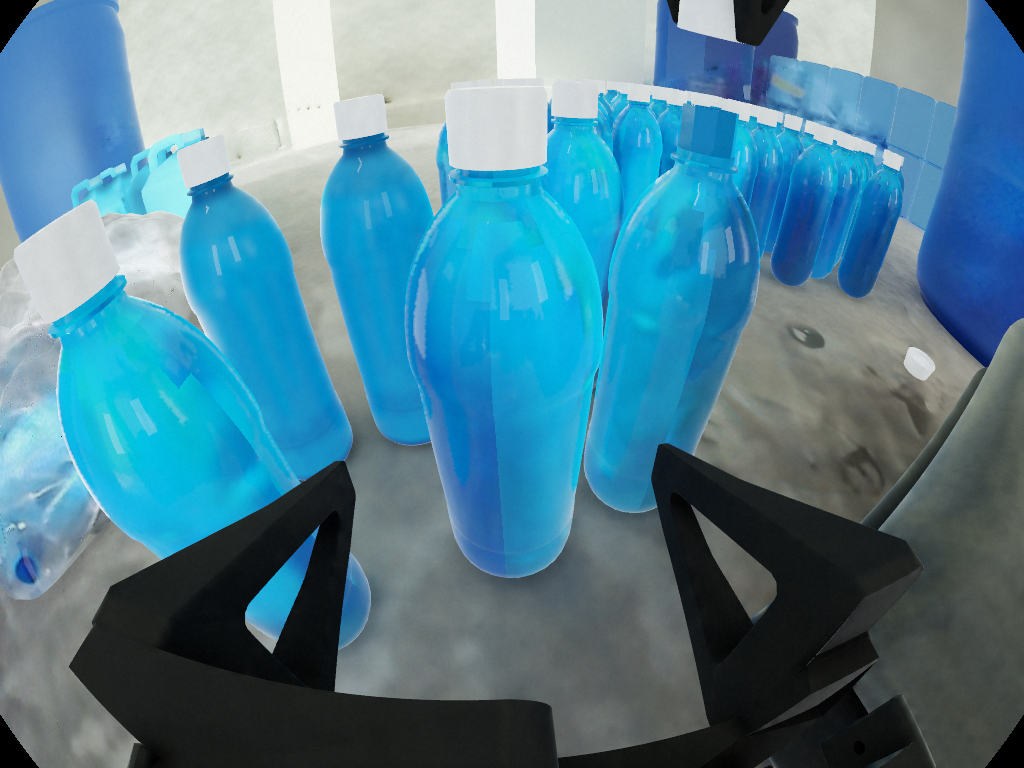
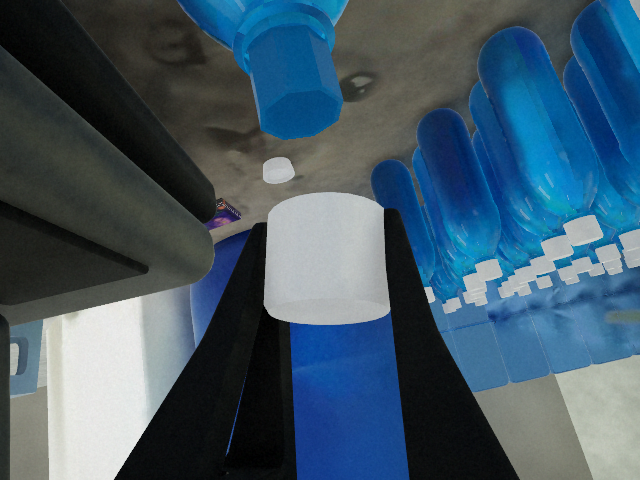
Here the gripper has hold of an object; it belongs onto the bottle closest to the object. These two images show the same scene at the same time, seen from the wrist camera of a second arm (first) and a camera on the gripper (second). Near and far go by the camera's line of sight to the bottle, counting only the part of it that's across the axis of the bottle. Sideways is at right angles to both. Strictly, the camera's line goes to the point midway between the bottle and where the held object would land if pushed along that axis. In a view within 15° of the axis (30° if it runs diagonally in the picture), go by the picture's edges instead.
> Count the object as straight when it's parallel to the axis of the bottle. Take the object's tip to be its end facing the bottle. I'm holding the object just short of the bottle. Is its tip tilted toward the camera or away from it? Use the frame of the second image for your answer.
Away from the camera.

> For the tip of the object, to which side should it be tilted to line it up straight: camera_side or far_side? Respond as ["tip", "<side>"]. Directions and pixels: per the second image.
["tip", "camera_side"]

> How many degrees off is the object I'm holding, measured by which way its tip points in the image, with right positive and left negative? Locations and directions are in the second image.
11.4°

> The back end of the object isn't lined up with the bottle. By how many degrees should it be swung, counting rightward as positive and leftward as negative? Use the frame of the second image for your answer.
+11.4°

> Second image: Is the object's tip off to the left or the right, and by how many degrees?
The right, 11.4°

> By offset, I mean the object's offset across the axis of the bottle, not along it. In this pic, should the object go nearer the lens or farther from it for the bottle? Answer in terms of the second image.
Farther

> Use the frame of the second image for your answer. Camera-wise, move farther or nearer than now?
Farther

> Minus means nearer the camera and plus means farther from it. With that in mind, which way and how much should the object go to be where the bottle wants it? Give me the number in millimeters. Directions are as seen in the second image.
+2.4 mm
